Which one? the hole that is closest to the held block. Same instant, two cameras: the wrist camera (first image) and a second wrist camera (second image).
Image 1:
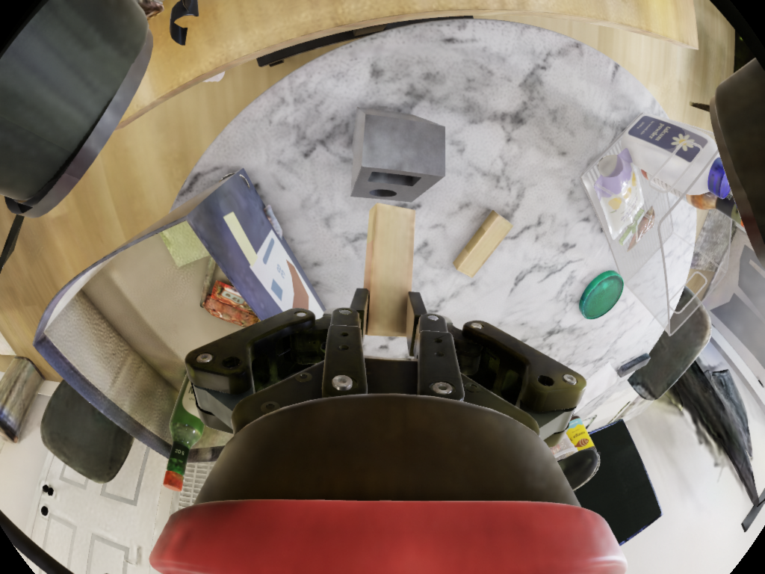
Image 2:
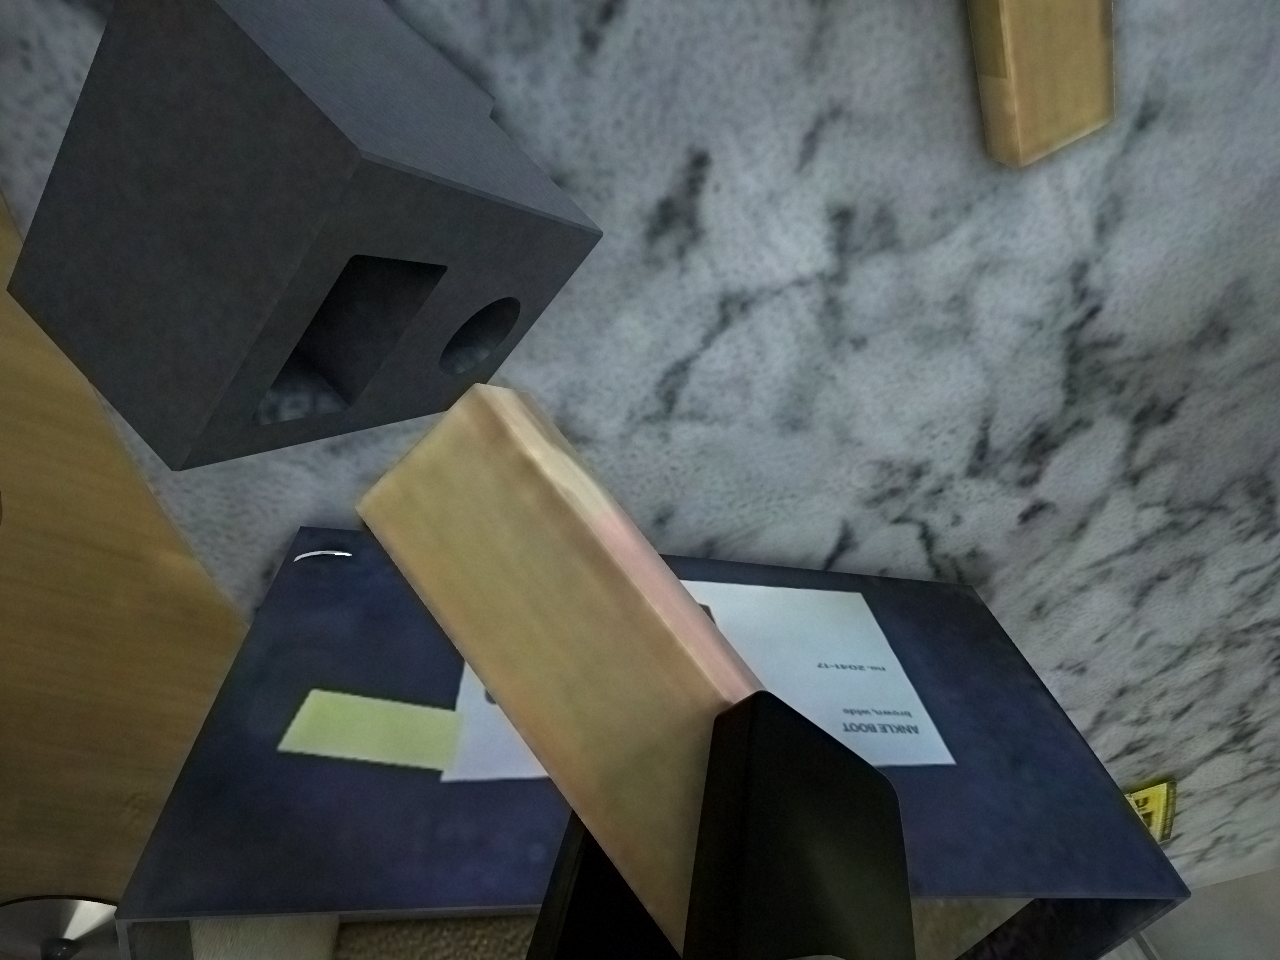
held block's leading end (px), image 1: (392, 209)
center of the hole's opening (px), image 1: (393, 179)
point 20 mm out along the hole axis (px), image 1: (392, 210)
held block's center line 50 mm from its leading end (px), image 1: (386, 293)
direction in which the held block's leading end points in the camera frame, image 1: [0.07, -0.99, 0.10]
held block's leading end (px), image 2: (443, 445)
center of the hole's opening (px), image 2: (351, 343)
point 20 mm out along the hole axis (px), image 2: (448, 446)
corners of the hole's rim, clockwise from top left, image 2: (352, 253), (449, 266), (350, 409), (244, 428)
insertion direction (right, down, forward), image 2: [-0.69, -0.72, 0.05]
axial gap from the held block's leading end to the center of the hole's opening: 19.6 mm
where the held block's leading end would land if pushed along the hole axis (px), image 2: (347, 345)
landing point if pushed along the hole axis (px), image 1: (393, 178)
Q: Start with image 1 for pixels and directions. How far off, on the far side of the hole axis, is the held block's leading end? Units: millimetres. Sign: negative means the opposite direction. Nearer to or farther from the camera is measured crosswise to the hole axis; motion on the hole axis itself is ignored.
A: -0.6
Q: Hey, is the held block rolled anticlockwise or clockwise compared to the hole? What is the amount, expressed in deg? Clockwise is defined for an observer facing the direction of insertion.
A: clockwise, 8 degrees
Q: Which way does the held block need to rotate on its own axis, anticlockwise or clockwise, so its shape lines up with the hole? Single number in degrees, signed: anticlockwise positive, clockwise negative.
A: 8
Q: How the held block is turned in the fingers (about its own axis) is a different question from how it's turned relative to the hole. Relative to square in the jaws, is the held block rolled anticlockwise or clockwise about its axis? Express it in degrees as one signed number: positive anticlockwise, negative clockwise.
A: -18
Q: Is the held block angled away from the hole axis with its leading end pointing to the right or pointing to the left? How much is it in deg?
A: right, 1 degree
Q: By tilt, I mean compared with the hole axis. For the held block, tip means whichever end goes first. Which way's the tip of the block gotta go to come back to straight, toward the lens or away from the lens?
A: Toward
